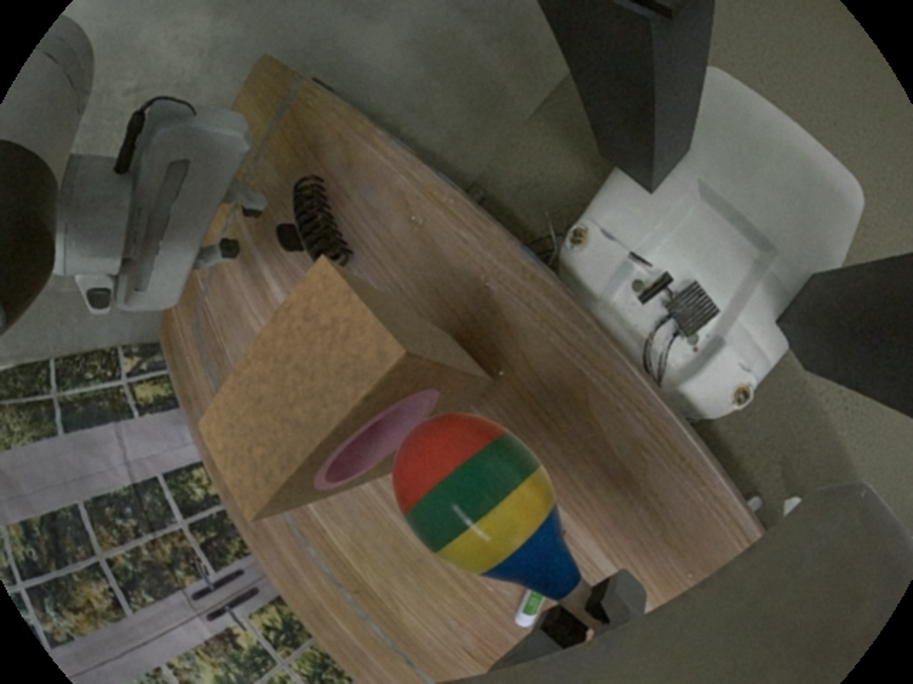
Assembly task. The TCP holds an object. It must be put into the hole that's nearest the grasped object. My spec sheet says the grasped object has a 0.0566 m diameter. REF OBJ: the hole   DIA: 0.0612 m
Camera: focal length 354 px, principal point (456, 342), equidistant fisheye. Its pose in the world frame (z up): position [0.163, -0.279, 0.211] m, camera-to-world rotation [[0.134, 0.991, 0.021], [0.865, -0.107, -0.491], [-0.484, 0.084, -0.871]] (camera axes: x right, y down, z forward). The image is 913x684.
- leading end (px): (415, 428)
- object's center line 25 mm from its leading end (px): (454, 472)
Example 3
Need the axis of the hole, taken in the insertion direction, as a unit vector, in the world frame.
[-0.76, -0.65, 0.00]
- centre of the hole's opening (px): (379, 443)
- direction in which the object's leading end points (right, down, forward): [-0.66, -0.65, 0.37]
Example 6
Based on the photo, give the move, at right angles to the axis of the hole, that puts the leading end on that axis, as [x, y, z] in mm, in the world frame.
[14.6, -17.1, -0.4]
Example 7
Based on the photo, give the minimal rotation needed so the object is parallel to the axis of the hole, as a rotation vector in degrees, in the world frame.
[-2, 2, -3]
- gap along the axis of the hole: 8.6 mm
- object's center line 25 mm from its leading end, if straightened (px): (454, 473)
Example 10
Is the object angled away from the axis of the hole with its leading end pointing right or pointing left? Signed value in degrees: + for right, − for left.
0.2
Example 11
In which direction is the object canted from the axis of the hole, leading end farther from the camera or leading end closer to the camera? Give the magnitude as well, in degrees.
4.2° farther
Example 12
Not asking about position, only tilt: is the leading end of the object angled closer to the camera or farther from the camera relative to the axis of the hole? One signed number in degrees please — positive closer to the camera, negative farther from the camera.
-4.2
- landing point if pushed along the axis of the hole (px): (402, 413)
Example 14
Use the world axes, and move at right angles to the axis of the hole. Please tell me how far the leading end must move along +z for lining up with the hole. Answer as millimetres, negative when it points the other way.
-0.4
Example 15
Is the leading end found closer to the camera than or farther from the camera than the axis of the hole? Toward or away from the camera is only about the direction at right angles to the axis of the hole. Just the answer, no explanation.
closer
